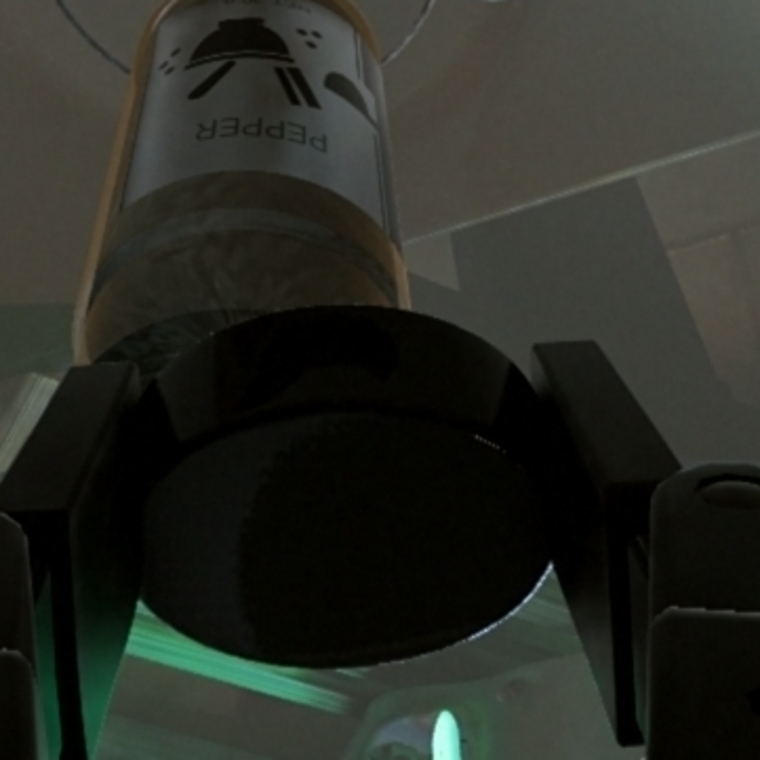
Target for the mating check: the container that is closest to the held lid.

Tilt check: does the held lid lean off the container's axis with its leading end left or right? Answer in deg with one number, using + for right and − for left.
-1
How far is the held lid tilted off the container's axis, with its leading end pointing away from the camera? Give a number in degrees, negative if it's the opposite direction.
-5
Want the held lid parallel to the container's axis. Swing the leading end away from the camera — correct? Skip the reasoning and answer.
Yes
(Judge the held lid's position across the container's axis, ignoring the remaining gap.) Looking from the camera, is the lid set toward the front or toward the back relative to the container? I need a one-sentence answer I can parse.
It is set toward the front.
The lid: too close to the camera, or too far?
Too close
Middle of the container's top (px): [243, 355]
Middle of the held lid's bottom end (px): [336, 449]
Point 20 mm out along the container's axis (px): [236, 480]
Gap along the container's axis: 21.7 mm
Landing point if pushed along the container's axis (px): [331, 314]
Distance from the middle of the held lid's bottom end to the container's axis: 12.8 mm
